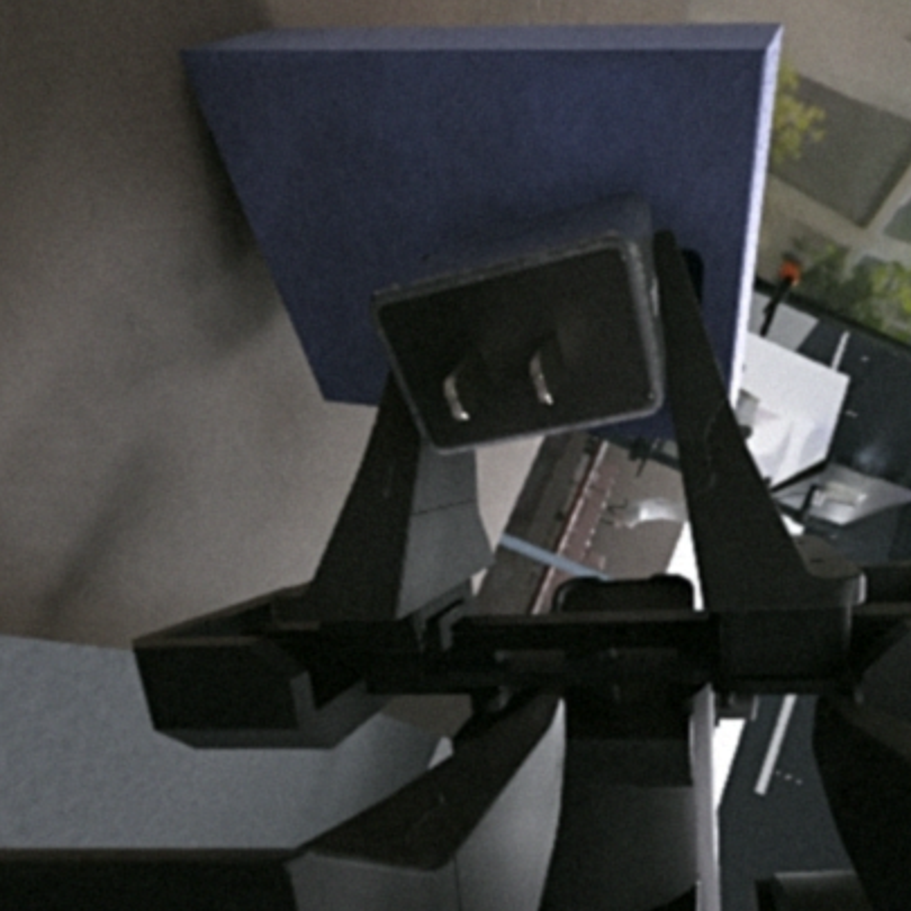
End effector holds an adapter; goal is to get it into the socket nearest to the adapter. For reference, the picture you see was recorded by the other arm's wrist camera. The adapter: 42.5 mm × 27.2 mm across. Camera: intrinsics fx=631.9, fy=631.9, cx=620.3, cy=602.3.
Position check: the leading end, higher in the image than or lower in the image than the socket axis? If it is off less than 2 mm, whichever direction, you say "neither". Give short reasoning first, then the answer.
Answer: Leading end at (563, 282), socket at (609, 309)
Gap along the axis ≈ 7.4 mm
Pushed straight in, it lands at (573, 269)
Its miss has a component of 36.1 px up in the image
Scale that way ≈ 4.46 px/mm
Offset = 36.1 / 4.46 = 8.1 mm
Answer: Higher

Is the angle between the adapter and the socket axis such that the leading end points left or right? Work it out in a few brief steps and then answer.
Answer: Leading end at (563, 282)
50 mm back along its center line: (520, 354)
If it were straight, that would be at (475, 399)
The difference has a component of 50.0 px right
At about 5.75 px/mm, that's 50.0 / 5.75 = 8.7 mm
Its rear end leans asin(8.7 / 50) = 10° that way, so its leading end points left
Answer: Left

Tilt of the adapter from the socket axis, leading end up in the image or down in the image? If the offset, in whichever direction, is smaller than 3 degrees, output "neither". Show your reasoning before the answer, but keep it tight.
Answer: Leading end at (563, 282)
50 mm back along its center line: (520, 354)
If it were straight, that would be at (475, 399)
The difference has a component of 47.7 px up in the image
At about 5.72 px/mm, that's 47.7 / 5.72 = 8.3 mm
Its rear end leans asin(8.3 / 50) = 10° that way, so its leading end points down in the image
Answer: Down

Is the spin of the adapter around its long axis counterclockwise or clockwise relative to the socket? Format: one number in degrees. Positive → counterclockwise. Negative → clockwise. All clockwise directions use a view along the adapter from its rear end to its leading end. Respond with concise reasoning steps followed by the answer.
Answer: Across its leading end, its midline runs from (545, 212) to (579, 345)
Matched to the socket, that would run from (559, 210) to (567, 346)
So it's rolled about 13° counterclockwise
Answer: 13

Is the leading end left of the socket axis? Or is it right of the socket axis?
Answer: Left

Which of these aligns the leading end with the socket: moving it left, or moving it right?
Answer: Right

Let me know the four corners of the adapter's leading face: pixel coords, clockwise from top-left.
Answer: (451, 237), (645, 186), (669, 325), (495, 363)

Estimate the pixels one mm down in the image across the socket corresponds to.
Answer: 4.3

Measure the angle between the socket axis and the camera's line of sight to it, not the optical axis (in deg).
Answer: 28
